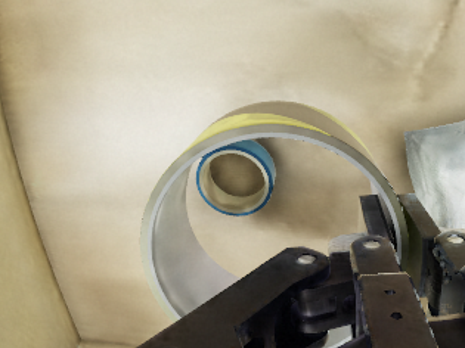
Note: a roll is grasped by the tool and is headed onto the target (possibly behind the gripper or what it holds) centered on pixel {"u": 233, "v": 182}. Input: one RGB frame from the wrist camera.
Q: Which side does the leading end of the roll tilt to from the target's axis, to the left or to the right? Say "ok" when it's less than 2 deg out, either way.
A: ok
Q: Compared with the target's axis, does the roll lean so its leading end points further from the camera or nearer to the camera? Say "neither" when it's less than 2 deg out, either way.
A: Further
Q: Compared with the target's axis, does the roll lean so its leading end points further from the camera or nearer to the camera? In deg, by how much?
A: Further, 11 deg
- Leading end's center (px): (278, 204)
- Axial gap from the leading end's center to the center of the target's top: 0.0099 m
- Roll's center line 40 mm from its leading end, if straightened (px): (266, 261)
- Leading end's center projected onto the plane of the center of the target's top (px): (280, 193)
